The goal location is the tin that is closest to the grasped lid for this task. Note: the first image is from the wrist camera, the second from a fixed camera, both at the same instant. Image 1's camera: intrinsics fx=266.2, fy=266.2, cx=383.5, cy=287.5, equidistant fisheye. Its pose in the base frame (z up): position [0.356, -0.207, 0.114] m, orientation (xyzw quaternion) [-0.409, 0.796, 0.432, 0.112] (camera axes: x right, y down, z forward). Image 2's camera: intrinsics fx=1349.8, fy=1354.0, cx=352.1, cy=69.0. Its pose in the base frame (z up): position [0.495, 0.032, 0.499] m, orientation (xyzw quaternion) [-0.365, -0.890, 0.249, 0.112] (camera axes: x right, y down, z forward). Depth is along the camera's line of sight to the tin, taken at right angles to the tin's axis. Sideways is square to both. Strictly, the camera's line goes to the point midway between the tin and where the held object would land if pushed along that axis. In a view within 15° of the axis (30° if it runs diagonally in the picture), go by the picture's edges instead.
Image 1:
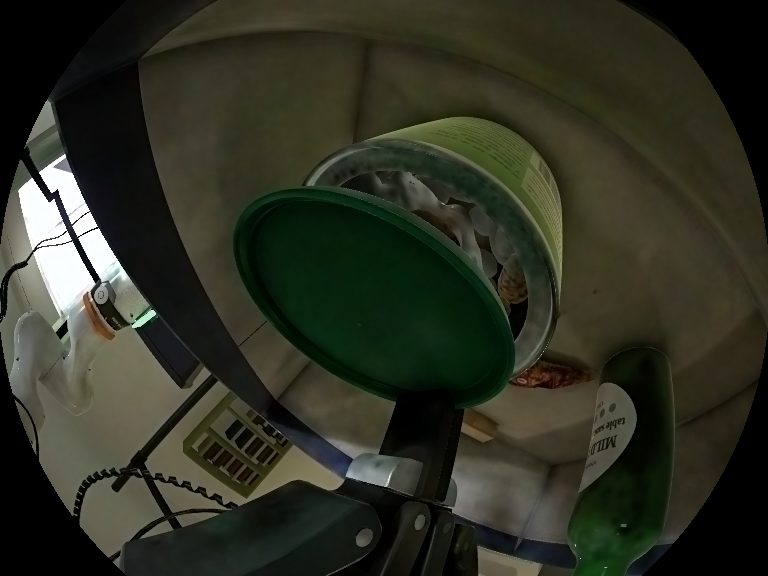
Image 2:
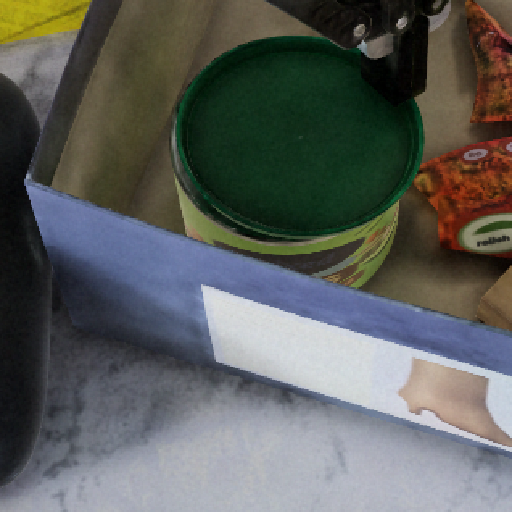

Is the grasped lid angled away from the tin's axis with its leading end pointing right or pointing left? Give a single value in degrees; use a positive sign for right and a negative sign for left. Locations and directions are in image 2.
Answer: -4.4
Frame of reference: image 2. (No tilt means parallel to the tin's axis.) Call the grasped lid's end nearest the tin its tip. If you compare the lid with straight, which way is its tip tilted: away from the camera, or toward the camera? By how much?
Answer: Toward the camera, 6.9 degrees
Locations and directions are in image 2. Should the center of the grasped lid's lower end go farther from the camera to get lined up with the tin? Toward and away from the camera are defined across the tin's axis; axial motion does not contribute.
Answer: yes
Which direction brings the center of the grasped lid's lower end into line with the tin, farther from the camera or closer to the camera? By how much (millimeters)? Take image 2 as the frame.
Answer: farther, 7.7 mm
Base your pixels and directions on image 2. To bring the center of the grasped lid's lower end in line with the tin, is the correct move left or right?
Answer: left
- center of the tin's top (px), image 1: (400, 296)
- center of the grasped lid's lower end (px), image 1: (361, 321)
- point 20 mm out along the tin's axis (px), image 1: (359, 346)
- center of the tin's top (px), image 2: (287, 134)
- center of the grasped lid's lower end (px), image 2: (300, 138)
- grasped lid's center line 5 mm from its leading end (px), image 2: (301, 130)
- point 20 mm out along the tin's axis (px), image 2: (286, 106)
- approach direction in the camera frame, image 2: [-0.02, 0.53, 0.85]
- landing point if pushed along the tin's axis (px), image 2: (300, 152)
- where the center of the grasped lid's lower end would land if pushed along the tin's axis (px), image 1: (379, 300)
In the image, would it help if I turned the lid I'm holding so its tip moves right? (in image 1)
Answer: Yes
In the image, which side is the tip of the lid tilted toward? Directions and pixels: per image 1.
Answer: Left
